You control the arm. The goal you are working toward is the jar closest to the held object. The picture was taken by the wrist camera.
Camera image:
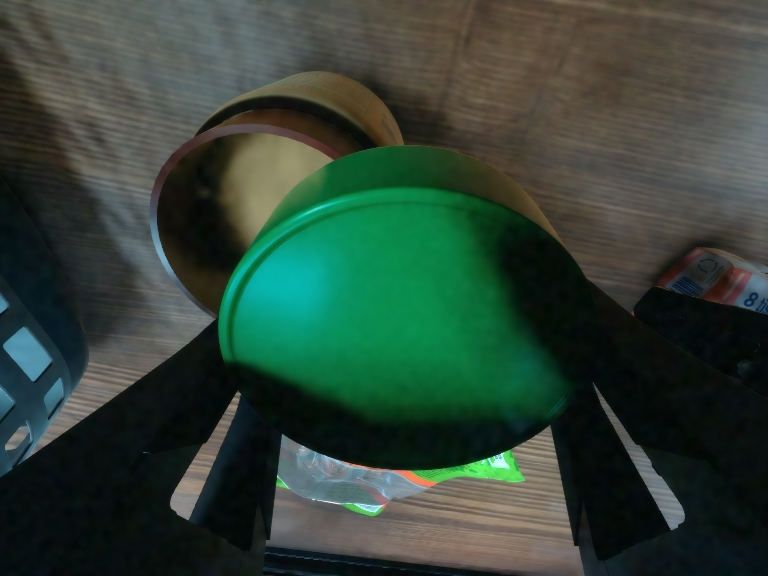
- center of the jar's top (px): (273, 252)
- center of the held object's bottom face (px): (403, 299)
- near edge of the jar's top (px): (291, 128)
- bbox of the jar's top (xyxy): [149, 122, 394, 342]
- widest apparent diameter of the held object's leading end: 304 px
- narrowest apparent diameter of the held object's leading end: 253 px
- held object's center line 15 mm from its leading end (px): (403, 345)
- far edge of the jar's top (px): (260, 339)
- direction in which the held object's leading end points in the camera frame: [0.05, -0.56, 0.83]
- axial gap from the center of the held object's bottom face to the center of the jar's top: 12.6 mm
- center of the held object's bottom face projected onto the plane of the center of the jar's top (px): (403, 269)
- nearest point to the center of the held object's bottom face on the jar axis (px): (257, 280)
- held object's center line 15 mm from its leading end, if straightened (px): (404, 345)
